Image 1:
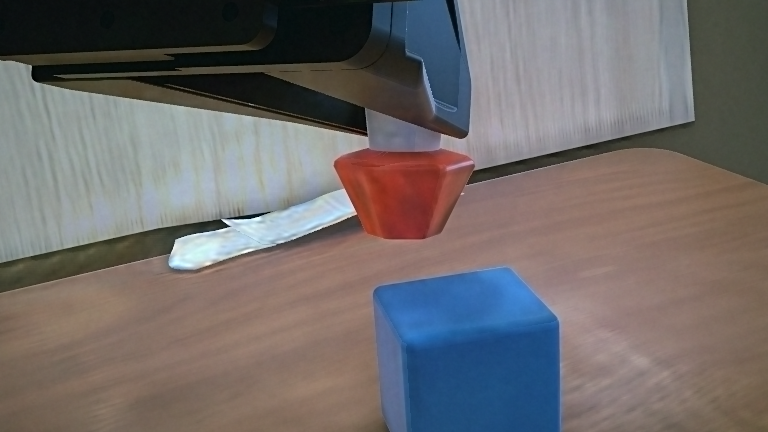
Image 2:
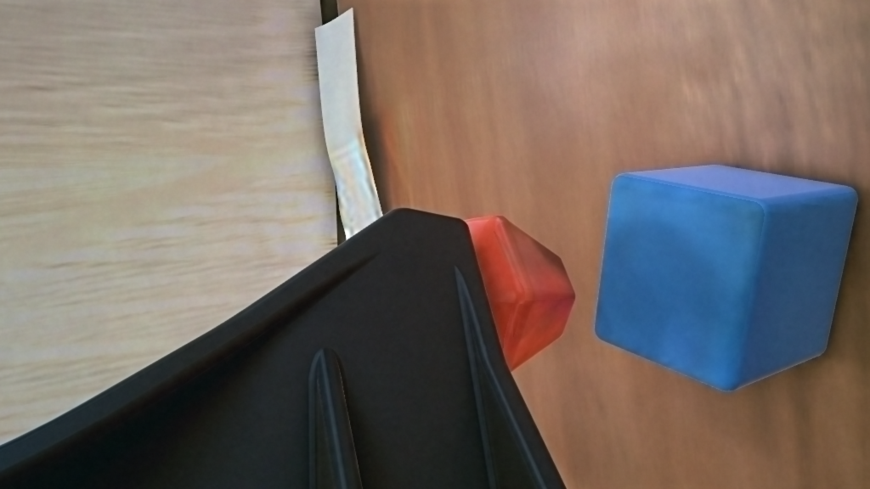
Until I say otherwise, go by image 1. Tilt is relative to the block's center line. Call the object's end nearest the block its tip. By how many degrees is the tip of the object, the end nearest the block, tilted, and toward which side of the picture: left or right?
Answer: 4° to the left
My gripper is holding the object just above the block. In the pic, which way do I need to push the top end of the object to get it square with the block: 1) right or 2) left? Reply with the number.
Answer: 2
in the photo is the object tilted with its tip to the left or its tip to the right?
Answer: left
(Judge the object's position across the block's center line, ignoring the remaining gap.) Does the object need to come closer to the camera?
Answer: Yes.
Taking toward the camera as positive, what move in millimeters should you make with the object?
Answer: 15.1 mm
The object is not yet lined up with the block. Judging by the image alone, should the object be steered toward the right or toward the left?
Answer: Toward the right
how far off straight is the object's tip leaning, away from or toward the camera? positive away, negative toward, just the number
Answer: -12°
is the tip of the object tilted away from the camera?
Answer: no
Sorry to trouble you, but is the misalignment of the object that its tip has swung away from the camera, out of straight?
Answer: No
